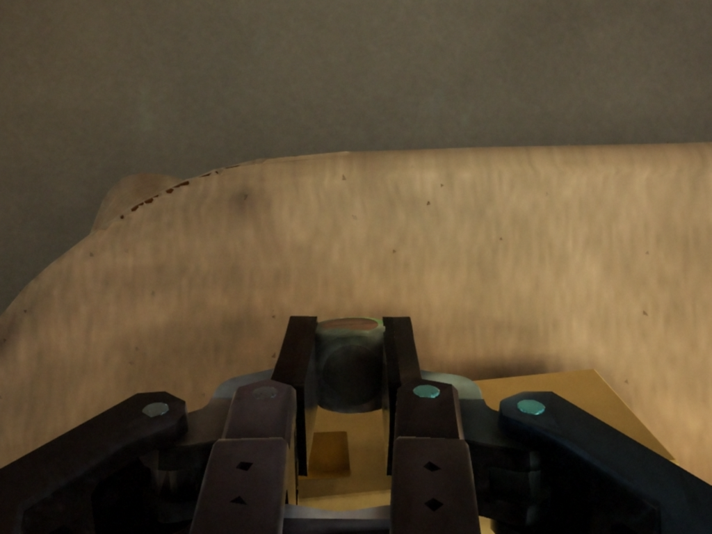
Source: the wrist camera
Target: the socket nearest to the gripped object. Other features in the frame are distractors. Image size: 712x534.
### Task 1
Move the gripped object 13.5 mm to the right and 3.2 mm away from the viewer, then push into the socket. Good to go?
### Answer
Not yet. That move goes the wrong way. Swing the gripped object's tail end 5° toward the viewer, pivoting on its leading end. Move the gripped object 13.5 mm to the left and 3.2 mm away from the viewer. Then slide it straight in.
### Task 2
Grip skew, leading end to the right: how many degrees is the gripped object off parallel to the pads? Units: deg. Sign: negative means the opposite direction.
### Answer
5
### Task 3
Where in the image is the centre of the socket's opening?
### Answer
(304, 454)
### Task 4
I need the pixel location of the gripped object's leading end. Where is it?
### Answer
(354, 401)
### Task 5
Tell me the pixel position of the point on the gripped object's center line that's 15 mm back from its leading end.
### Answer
(349, 341)
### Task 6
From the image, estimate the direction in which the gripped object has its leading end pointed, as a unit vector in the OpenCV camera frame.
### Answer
[0.09, 0.98, 0.18]
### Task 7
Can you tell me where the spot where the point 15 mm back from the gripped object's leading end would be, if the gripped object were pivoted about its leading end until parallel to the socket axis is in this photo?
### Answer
(349, 342)
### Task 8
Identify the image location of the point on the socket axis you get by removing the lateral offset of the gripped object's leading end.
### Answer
(298, 402)
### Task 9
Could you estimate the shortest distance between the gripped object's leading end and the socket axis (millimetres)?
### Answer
13.9 mm
